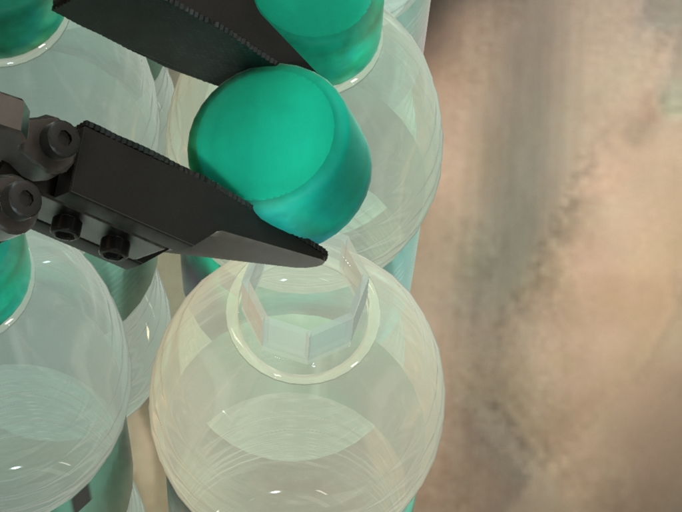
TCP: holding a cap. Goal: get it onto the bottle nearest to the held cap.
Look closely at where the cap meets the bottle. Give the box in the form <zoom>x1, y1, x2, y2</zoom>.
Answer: <zoom>100, 20, 470, 390</zoom>
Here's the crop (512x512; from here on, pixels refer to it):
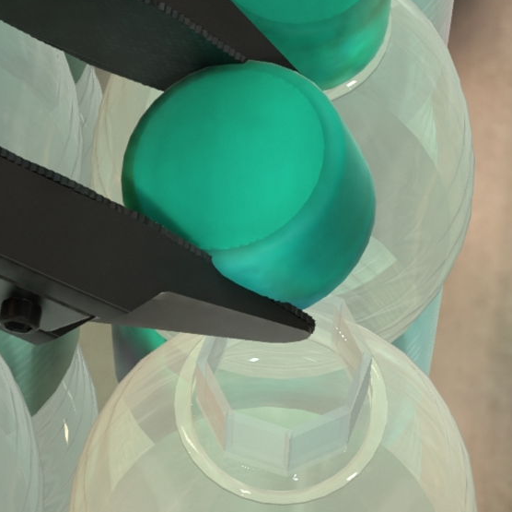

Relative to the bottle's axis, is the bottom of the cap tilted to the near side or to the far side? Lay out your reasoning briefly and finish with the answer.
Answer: Bottom at (265, 216)
10 mm back along its center line: (244, 184)
If it were straight, that would be at (267, 181)
The difference has a component of 2.6 px to the near side
At about 6.77 px/mm, that's 2.6 / 6.77 = 0.4 mm
Its rear end leans asin(0.4 / 10) = 2° that way, so its bottom points to the far side
Final answer: far side

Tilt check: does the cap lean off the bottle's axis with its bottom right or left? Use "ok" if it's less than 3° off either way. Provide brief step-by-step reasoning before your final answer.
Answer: Bottom at (265, 216)
10 mm back along its center line: (244, 184)
If it were straight, that would be at (267, 181)
The difference has a component of 22.6 px left
At about 7.63 px/mm, that's 22.6 / 7.63 = 3.0 mm
Its rear end leans asin(3.0 / 10) = 17° that way, so its bottom points right
Final answer: right

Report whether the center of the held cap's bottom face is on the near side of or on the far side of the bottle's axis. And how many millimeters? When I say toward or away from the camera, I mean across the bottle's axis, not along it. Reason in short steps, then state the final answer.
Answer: Bottom at (265, 216), bottle at (284, 357)
Gap along the axis ≈ 37.0 mm
Pushed straight on, it lands at (259, 333)
Its miss has a component of 22.1 px to the far side
Scale that way ≈ 6.28 px/mm
Offset = 22.1 / 6.28 = 3.5 mm
Final answer: far side, 3.5 mm
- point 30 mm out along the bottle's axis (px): (290, 265)
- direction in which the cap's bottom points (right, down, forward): [0.26, 0.39, 0.89]
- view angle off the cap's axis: 30°
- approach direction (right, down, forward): [-0.04, 0.42, 0.90]
